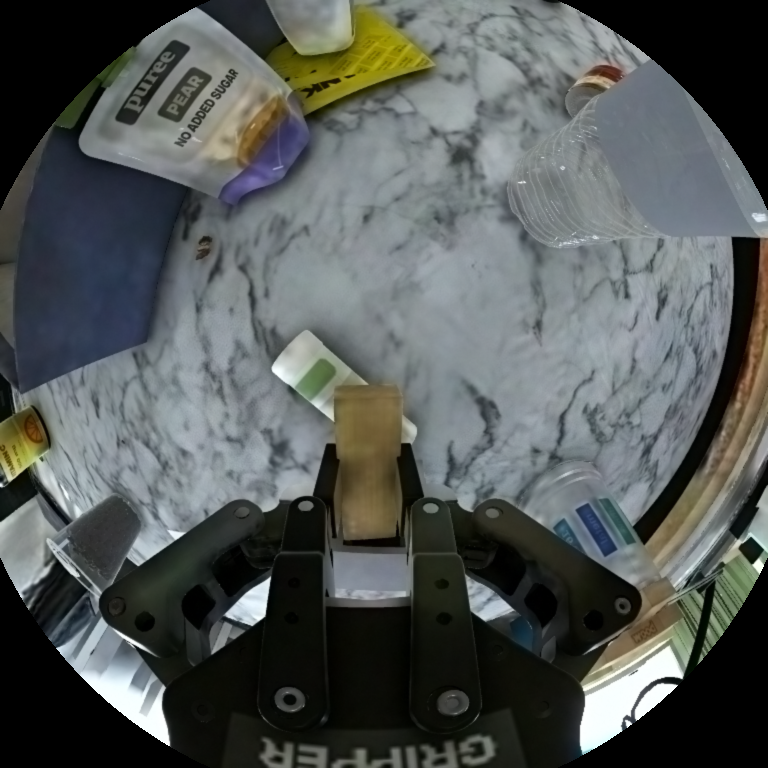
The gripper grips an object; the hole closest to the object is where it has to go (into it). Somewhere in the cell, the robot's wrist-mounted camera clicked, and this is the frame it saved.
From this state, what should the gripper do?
Twist the object 9 degrees clockwise, as seen from its back end. Shift the object 0.31 cm to the right. Then guide it straight in.
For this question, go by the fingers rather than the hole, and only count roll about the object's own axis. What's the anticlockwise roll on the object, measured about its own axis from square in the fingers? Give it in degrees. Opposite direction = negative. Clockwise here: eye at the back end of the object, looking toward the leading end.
5
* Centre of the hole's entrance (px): x=374, y=532
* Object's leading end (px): x=368, y=528
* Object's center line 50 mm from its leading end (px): x=367, y=446
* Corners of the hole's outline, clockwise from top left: x=349, y=519, x=401, y=521, x=402, y=545, x=345, y=544
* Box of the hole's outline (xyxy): [345, 519, 402, 545]
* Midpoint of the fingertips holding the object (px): x=369, y=463
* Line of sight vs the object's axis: 42 degrees
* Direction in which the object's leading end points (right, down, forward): [-0.02, 0.94, 0.33]
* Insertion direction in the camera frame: [-0.01, 0.94, 0.33]
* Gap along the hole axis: 0.31 cm
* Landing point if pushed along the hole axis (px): x=368, y=532
